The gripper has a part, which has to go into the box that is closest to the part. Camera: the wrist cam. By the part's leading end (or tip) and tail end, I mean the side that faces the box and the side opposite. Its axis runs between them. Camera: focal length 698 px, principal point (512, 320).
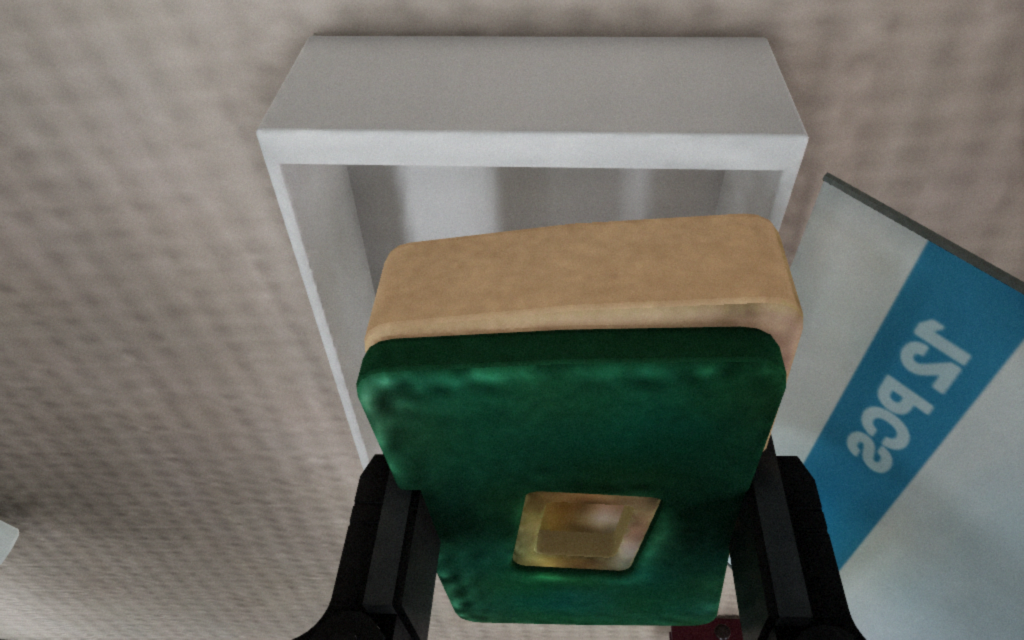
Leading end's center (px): (576, 411)
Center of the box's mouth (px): (527, 391)
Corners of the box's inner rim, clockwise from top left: (280, 163), (790, 176), (671, 524), (382, 510)
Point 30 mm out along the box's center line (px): (521, 509)
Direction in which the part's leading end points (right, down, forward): [0.06, -0.74, 0.67]
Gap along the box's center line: 4.7 mm
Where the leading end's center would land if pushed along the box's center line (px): (576, 394)
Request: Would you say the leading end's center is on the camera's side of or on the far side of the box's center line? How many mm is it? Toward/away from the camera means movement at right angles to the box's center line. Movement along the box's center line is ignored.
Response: Far side, 0.8 mm
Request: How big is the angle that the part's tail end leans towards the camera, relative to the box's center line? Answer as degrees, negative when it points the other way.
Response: -1
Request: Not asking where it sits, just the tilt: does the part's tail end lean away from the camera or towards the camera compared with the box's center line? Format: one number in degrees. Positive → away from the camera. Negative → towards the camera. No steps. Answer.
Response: 1
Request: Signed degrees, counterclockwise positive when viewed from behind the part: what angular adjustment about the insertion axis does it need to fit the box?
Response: -5
